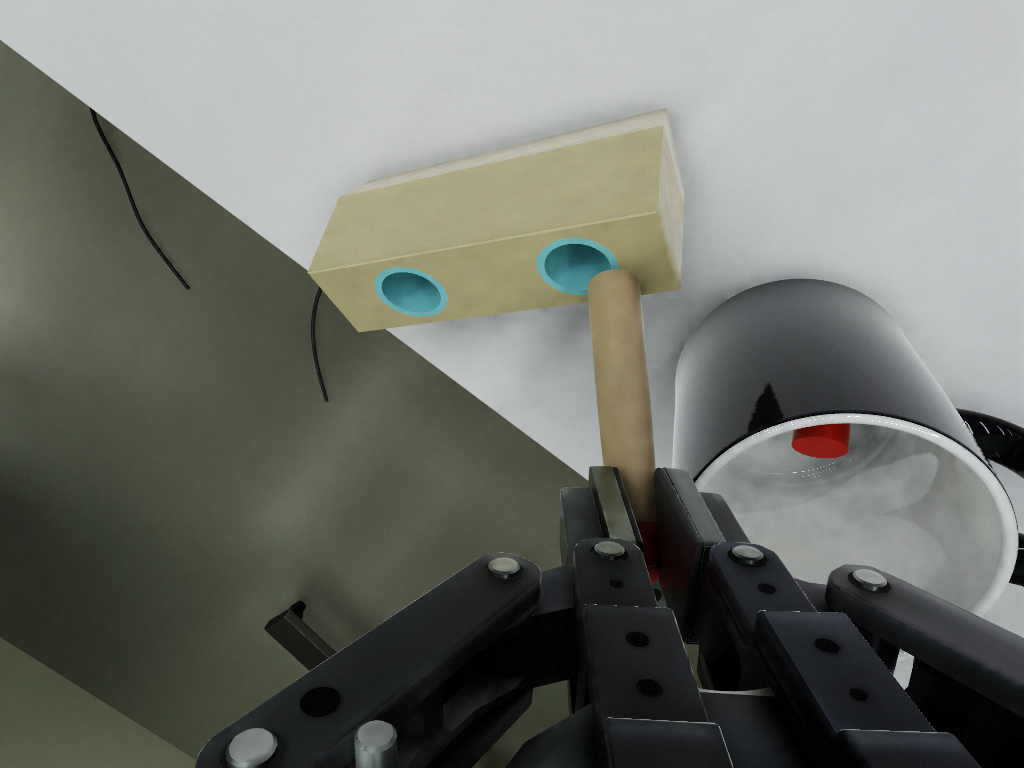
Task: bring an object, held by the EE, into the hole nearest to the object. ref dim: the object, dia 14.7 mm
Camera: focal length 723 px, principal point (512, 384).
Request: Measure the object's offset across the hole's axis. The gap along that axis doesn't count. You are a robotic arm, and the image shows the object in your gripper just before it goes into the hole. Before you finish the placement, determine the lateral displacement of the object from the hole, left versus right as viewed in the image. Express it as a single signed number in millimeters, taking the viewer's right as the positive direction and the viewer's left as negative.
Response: +10.7 mm

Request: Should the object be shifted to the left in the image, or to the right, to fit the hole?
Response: It should be shifted to the left.

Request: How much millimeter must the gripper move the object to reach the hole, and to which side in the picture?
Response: 10.7 mm to the left

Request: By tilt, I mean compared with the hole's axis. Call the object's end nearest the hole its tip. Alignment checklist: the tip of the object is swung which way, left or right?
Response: left

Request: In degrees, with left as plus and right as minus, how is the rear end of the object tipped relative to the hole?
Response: -8°

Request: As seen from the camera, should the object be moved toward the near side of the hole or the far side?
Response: near

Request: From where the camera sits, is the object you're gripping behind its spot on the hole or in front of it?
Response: Behind
